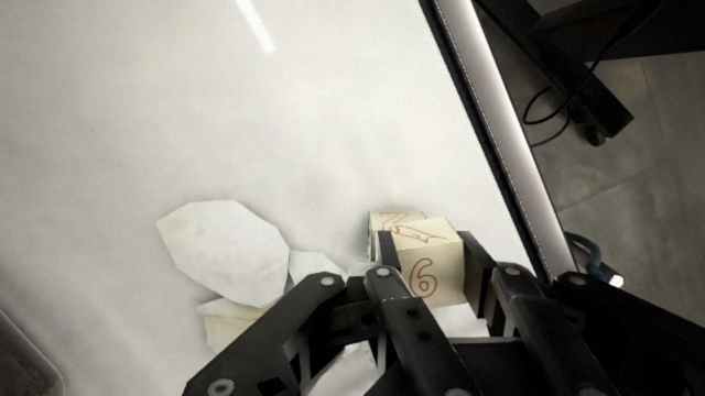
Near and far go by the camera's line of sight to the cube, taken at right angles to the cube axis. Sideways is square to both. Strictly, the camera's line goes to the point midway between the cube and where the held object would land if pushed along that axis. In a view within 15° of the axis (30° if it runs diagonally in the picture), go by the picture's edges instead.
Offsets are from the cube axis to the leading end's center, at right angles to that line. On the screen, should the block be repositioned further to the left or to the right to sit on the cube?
It should be repositioned further to the left.

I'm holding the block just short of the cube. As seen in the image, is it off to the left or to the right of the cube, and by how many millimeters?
To the right, 8.6 mm

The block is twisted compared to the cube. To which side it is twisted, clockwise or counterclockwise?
Counterclockwise

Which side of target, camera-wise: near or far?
Near.
